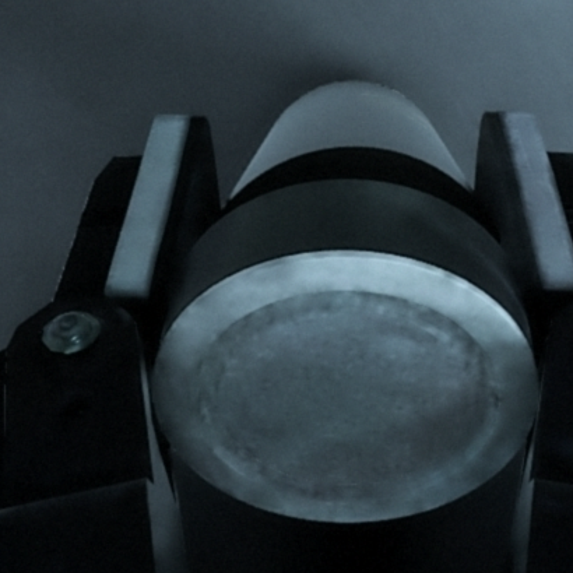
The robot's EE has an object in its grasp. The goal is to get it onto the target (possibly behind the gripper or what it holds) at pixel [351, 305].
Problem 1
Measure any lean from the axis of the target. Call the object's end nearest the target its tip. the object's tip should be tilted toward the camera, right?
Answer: no
